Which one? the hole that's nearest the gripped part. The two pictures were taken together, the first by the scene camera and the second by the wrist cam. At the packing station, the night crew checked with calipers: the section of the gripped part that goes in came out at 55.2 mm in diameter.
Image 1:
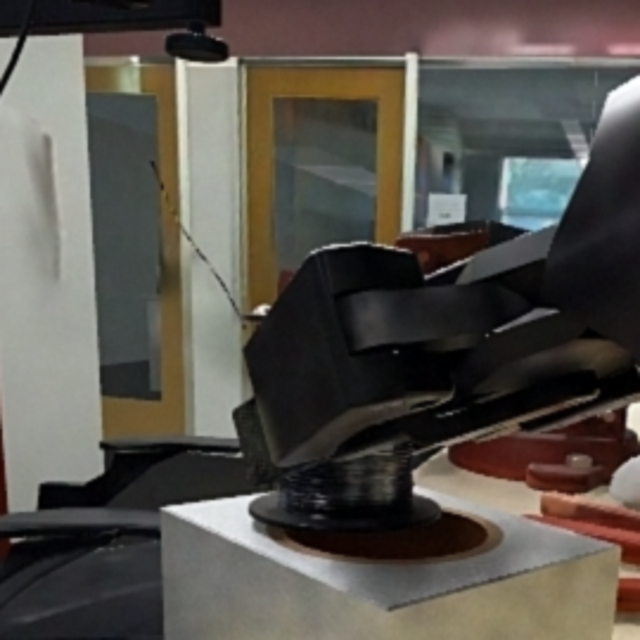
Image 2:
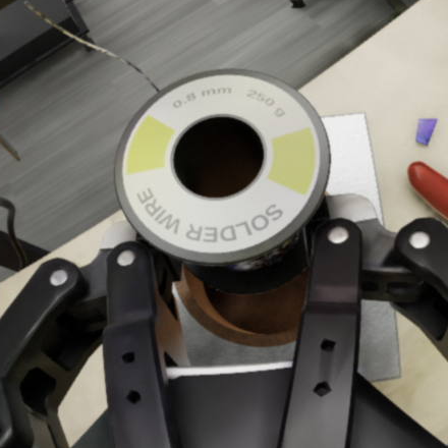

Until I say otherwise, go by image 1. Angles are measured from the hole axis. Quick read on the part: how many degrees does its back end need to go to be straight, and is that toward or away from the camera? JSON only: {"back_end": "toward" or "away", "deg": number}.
{"back_end": "toward", "deg": 2}
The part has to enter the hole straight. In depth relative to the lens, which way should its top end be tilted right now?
Toward the lens
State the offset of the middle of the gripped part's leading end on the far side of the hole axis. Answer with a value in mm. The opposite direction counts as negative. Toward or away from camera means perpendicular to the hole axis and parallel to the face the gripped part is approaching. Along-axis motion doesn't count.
6.8
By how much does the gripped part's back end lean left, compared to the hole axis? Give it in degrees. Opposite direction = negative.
1
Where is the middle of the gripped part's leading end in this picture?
x=346, y=511
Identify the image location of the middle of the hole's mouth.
x=386, y=528
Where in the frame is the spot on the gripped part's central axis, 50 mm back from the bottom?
x=347, y=335
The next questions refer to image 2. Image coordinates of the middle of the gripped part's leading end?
x=247, y=221
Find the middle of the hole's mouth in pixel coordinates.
x=262, y=255
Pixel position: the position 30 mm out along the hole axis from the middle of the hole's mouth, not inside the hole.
x=253, y=237
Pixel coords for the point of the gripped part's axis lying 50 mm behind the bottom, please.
x=224, y=163
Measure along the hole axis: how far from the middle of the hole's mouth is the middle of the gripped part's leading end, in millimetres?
3.1 mm
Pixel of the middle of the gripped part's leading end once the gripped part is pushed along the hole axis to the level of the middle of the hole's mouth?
x=248, y=223
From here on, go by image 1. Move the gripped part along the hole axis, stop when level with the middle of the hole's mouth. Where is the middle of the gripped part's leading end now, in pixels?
x=345, y=521
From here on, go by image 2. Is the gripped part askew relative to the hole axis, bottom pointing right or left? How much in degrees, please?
0°
